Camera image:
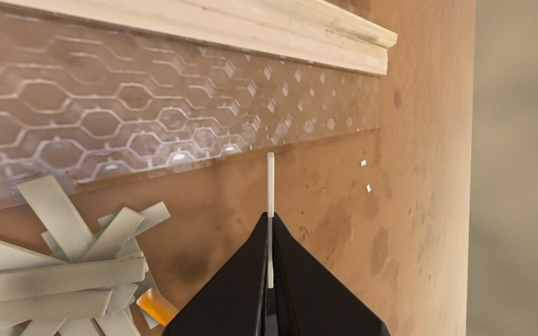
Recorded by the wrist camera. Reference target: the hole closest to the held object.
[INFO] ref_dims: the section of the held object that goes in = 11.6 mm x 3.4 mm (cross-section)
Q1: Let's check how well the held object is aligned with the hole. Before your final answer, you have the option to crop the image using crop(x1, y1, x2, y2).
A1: crop(220, 216, 340, 336)
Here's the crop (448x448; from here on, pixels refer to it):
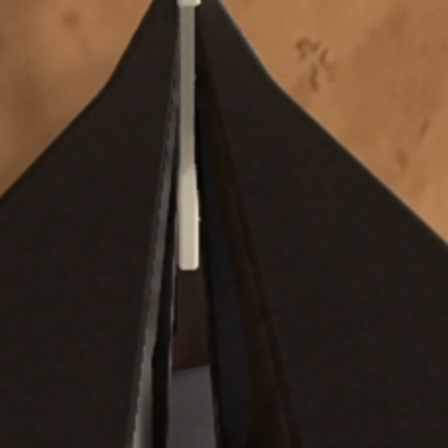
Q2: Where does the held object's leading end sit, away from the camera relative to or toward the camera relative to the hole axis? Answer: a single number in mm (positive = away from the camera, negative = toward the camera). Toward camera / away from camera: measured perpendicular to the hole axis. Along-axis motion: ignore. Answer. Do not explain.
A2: 7.2
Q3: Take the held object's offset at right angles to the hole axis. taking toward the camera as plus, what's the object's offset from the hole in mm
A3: -7.2 mm
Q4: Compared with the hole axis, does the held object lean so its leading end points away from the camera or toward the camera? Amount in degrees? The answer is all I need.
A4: 9 deg away
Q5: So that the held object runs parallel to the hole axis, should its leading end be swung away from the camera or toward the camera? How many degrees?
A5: 9 deg toward
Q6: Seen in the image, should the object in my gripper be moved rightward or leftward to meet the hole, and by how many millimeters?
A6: Leftward, 7.6 mm
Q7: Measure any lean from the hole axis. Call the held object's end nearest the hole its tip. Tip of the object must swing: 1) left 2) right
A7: 2
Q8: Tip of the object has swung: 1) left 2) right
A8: 1
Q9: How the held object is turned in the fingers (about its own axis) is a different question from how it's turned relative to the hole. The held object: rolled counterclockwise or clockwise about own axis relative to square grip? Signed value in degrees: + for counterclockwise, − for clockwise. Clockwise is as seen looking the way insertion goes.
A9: 0
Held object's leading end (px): x=187, y=241
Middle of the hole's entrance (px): x=159, y=300
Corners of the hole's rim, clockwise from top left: x=143, y=267, x=176, y=260, x=176, y=337, x=139, y=345
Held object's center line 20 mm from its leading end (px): x=188, y=151
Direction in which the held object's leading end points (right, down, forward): [0.00, 0.95, 0.31]
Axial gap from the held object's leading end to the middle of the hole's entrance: 1.5 mm
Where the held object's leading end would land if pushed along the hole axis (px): x=189, y=248
